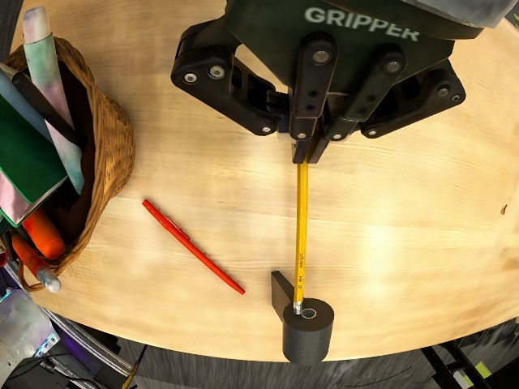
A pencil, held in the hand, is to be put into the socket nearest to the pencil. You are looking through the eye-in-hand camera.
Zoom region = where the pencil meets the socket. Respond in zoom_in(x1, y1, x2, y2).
zoom_in(260, 280, 360, 380)
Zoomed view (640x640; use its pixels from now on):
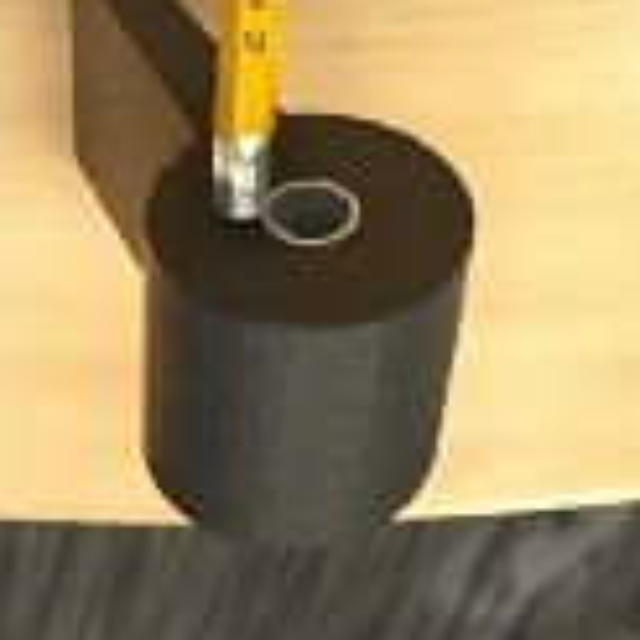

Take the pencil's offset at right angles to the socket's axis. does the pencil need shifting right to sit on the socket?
yes

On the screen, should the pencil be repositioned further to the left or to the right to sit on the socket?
It should be repositioned further to the right.

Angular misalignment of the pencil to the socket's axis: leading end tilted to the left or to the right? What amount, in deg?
Left, 1 deg

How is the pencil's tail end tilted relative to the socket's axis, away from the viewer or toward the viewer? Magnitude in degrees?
Away, 2 deg

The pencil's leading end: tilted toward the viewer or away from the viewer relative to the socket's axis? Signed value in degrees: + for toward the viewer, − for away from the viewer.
+2
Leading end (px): [240, 201]
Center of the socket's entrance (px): [310, 211]
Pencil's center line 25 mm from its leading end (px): [249, 53]
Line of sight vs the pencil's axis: 51 deg
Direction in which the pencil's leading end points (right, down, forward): [0.02, 0.98, 0.22]
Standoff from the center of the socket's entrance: 1.8 mm
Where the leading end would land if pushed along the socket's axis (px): [239, 210]
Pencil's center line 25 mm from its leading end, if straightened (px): [246, 58]
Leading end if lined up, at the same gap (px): [311, 201]
